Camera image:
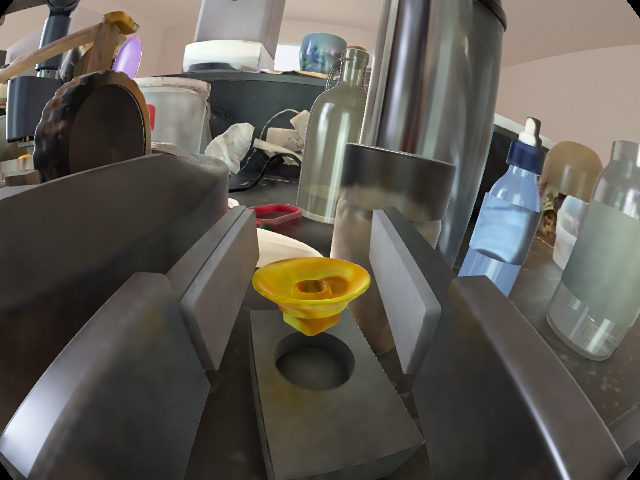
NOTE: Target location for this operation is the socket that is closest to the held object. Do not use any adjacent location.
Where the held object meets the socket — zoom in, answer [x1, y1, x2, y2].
[220, 250, 400, 430]
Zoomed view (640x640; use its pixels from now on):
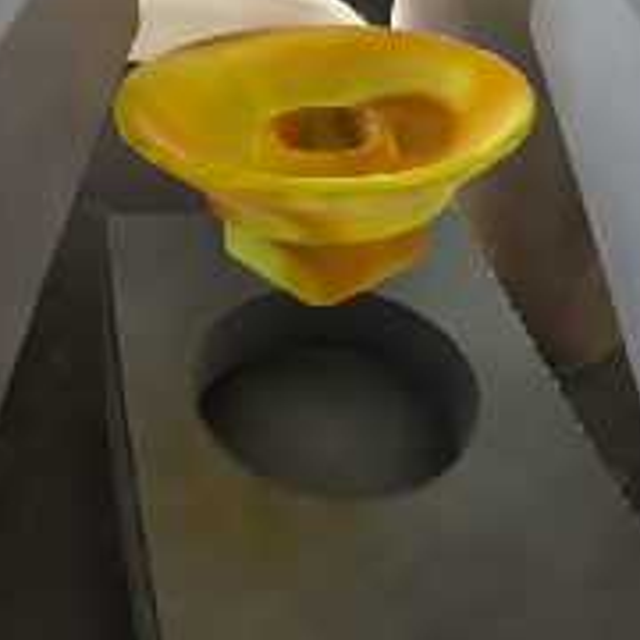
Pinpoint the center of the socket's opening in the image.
(337, 382)
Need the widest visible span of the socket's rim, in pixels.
291
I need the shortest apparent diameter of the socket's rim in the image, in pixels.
209
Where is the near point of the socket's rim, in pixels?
(317, 496)
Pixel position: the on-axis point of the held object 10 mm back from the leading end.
(325, 159)
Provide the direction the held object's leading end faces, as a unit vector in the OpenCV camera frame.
[-0.01, 0.97, 0.25]
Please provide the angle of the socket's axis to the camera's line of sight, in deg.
43
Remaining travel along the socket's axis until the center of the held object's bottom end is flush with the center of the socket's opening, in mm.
14.2 mm
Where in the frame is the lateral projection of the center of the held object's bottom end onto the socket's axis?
(357, 281)
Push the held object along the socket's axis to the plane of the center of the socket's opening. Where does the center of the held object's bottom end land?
(308, 353)
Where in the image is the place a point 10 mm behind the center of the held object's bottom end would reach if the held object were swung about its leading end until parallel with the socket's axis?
(340, 168)
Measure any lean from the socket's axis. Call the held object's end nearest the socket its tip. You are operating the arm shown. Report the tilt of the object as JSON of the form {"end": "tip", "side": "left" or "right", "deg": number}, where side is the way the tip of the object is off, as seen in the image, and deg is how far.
{"end": "tip", "side": "right", "deg": 9}
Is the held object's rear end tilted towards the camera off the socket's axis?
no
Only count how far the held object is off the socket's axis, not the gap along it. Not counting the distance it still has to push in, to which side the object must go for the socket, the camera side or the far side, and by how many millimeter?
To the camera side, 3.4 mm.
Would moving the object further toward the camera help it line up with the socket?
Yes
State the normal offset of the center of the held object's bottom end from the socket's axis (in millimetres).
4.8
